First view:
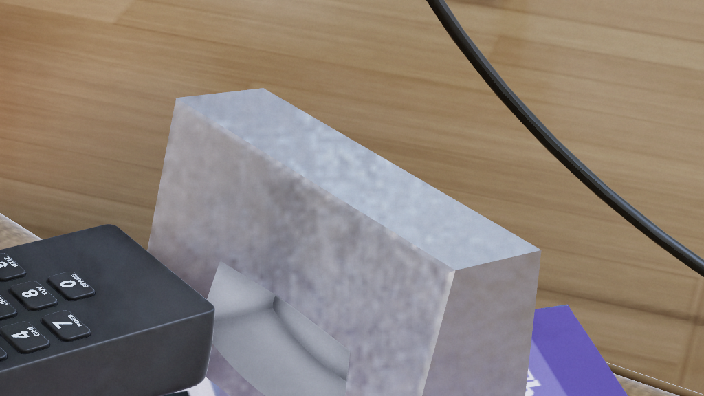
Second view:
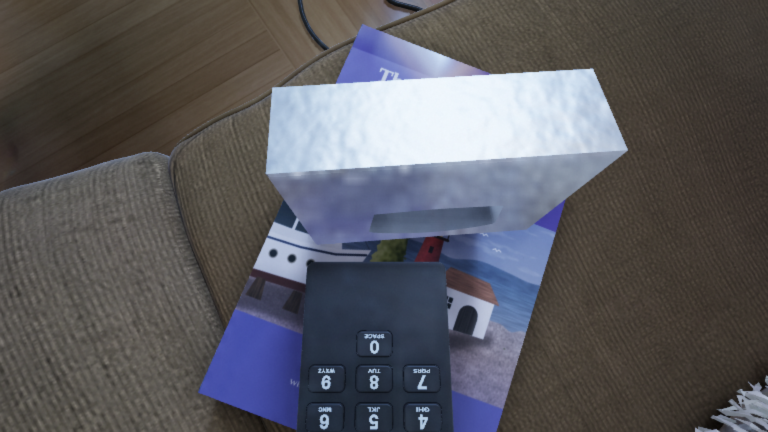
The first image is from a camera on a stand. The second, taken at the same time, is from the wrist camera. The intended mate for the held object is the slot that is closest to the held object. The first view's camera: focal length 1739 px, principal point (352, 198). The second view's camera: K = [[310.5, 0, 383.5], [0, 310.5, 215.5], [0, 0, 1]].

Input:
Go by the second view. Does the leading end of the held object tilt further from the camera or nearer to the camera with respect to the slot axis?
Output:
nearer
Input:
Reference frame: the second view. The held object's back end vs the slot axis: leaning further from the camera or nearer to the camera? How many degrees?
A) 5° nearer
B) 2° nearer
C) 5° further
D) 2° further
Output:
C
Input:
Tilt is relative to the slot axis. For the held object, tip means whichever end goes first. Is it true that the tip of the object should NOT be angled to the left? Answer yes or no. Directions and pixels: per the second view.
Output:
no
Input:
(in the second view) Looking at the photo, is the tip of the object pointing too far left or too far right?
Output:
It's pointing too far right.
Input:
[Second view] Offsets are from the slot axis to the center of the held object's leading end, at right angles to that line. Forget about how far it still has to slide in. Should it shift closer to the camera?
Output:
No
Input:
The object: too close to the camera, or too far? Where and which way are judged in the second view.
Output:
Too close
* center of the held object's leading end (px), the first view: (163, 304)
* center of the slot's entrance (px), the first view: (273, 347)
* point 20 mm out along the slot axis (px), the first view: (204, 364)
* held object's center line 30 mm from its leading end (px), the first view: (46, 336)
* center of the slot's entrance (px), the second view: (434, 221)
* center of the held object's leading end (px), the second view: (377, 263)
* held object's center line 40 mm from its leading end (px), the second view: (376, 393)
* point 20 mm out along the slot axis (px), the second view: (442, 275)
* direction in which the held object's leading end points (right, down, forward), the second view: [0.00, -0.96, 0.27]
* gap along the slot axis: 1.46 cm
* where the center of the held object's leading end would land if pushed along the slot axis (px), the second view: (374, 223)
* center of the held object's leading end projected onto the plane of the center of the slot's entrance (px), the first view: (212, 294)
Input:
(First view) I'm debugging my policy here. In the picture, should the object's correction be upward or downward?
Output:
Downward
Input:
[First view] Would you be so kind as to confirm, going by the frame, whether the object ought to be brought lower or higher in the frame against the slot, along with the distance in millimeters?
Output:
Lower, 15.0 mm
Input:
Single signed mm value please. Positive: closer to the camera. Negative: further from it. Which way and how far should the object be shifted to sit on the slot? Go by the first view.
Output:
16.6
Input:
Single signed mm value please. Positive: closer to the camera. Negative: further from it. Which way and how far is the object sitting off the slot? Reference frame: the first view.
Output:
-16.6
